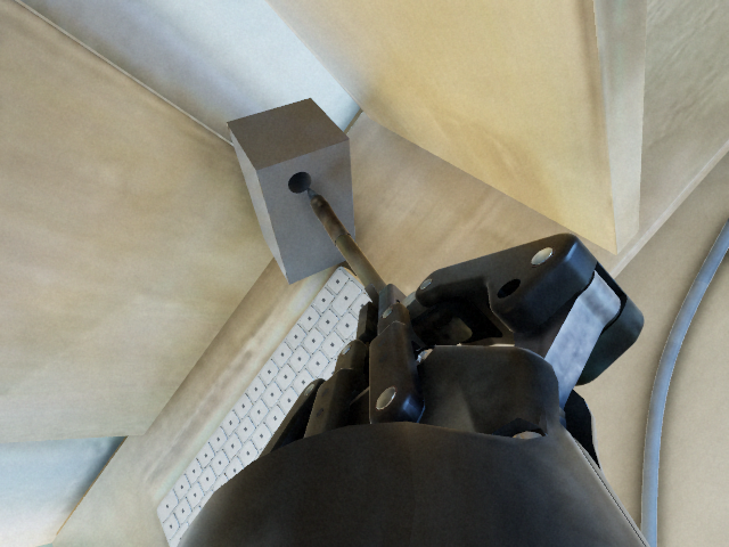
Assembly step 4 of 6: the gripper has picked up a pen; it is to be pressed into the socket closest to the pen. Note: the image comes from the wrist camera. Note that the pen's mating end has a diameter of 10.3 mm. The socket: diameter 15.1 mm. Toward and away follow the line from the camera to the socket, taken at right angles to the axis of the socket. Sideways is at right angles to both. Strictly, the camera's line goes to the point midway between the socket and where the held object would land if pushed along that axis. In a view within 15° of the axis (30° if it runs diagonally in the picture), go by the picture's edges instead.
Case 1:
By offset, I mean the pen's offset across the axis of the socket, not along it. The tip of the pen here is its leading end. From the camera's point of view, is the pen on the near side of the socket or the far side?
The far side.
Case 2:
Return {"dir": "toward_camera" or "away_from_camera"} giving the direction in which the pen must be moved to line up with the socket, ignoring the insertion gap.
{"dir": "toward_camera"}
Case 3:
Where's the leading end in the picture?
(308, 189)
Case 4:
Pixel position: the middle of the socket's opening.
(300, 182)
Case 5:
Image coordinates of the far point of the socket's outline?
(305, 190)
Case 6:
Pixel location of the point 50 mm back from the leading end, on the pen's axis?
(343, 240)
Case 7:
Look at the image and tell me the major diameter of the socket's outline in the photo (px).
25 px
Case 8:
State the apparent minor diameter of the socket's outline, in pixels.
19 px
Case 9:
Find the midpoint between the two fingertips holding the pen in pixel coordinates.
(391, 310)
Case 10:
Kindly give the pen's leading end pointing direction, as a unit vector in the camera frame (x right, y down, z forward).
[-0.47, -0.68, 0.56]
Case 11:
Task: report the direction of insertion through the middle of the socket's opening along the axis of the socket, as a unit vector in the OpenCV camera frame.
[-0.48, -0.68, 0.55]
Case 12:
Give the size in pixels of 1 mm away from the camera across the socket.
1.3
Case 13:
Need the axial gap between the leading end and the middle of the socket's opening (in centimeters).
0.10 cm
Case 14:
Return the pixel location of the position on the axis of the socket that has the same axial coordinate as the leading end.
(300, 183)
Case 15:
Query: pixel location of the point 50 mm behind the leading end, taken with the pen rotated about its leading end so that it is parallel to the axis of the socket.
(345, 239)
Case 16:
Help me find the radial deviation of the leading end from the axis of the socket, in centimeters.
0.74 cm
